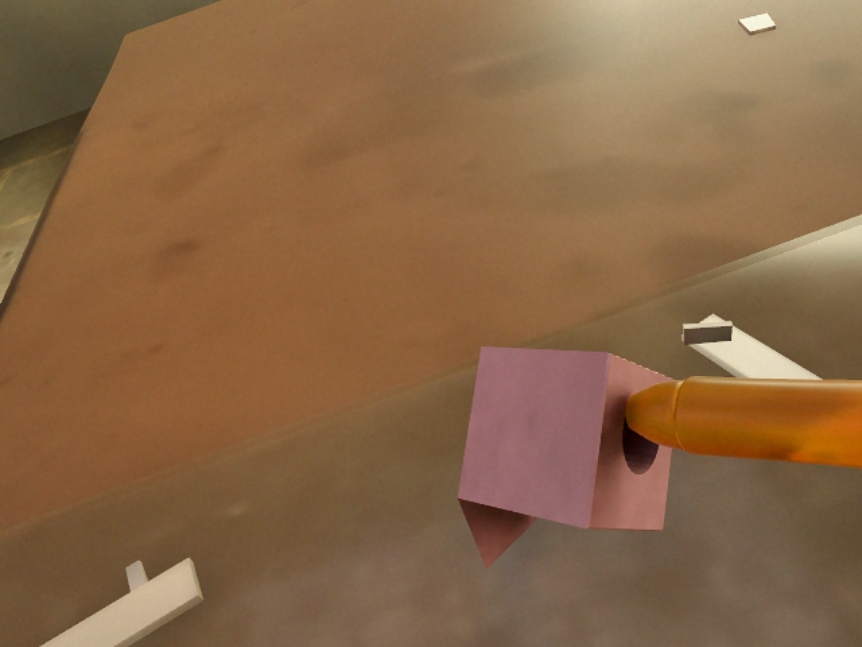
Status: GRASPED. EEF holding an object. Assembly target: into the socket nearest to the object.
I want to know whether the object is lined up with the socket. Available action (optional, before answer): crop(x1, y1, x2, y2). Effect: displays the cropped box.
crop(412, 197, 862, 647)
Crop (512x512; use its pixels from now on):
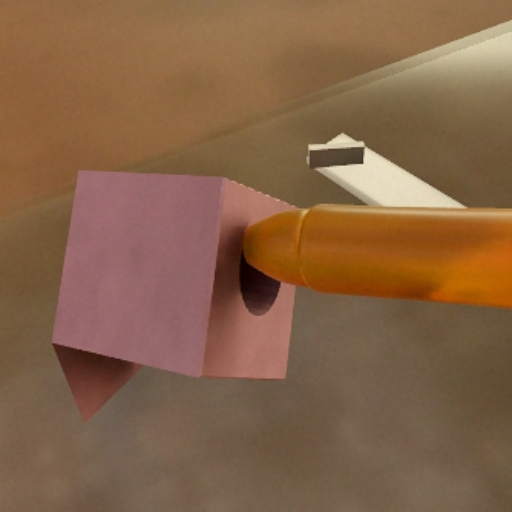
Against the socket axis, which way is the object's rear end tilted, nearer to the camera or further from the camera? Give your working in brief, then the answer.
If it were straight, the object would be seen about 63° from end-on
It's seen about 62° from end-on
Its rear end leans 63 - 62 = 1° nearer to the camera, so its leading end points further from the camera
=> Nearer
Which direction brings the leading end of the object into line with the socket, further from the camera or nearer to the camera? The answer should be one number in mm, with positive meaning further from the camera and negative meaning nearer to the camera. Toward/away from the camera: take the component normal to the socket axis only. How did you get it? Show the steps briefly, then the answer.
Leading end at (251, 244), socket at (262, 268)
Gap along the axis ≈ 1.4 mm
Pushed straight in, it lands at (244, 244)
Its miss has a component of 20.1 px nearer to the camera
Scale that way ≈ 2.72 px/mm
Offset = 20.1 / 2.72 = 7.4 mm
=> 7.4
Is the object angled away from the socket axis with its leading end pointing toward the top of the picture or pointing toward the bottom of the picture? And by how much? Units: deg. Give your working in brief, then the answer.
Leading end at (251, 244)
30 mm back along its center line: (447, 255)
If it were straight, that would be at (448, 266)
The difference has a component of 10.6 px toward the top of the picture
At about 7.12 px/mm, that's 10.6 / 7.12 = 1.5 mm
Its rear end leans asin(1.5 / 30) = 3° that way, so its leading end points toward the bottom of the picture
=> Down, 3 degrees
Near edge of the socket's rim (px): (239, 265)
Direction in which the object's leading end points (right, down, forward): [-0.72, 0.04, 0.69]
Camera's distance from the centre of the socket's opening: 14.8 cm
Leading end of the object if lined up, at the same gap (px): (269, 268)
